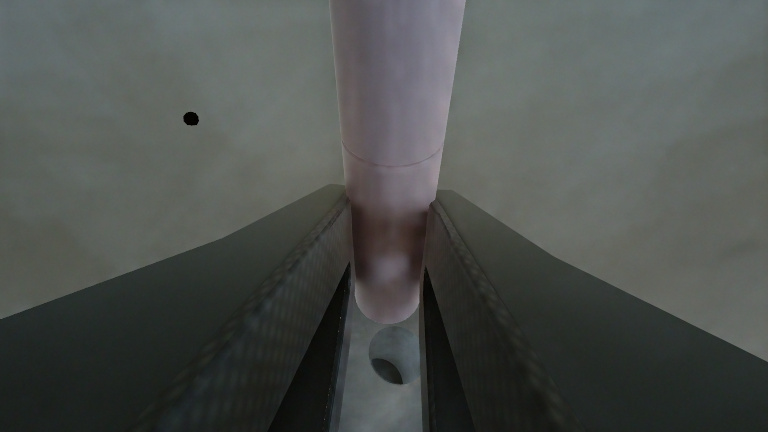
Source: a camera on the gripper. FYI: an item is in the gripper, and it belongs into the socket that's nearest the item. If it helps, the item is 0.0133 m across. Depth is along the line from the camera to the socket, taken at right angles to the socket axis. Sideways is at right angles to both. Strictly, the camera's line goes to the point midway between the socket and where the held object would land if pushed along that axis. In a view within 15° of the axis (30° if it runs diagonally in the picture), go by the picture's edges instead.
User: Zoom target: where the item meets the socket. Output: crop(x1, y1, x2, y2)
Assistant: crop(240, 40, 630, 430)
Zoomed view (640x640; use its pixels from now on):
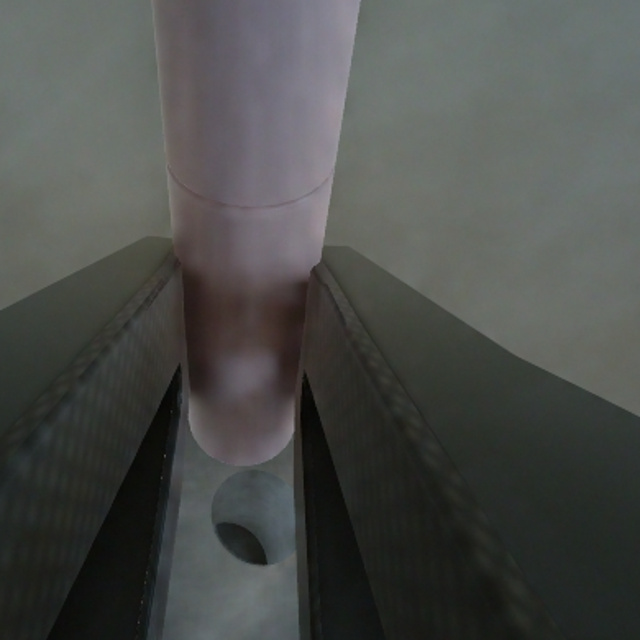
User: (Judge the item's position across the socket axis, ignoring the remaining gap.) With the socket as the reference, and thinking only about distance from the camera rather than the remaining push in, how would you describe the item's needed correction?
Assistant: Closer to the camera
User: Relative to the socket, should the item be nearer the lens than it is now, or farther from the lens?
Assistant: Nearer
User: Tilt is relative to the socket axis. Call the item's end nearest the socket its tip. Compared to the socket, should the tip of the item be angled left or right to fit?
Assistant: Left.
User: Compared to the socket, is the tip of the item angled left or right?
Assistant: Right.
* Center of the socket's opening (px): (258, 515)
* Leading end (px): (242, 418)
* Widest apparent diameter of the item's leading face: 106 px
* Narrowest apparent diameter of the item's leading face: 94 px
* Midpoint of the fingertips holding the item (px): (246, 293)
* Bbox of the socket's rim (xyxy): [211, 470, 304, 565]
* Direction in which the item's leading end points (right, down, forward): [-0.01, 0.65, 0.76]
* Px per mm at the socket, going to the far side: 6.5
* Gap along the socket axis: 19 mm
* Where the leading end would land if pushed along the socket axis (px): (213, 480)
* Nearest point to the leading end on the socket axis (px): (295, 458)
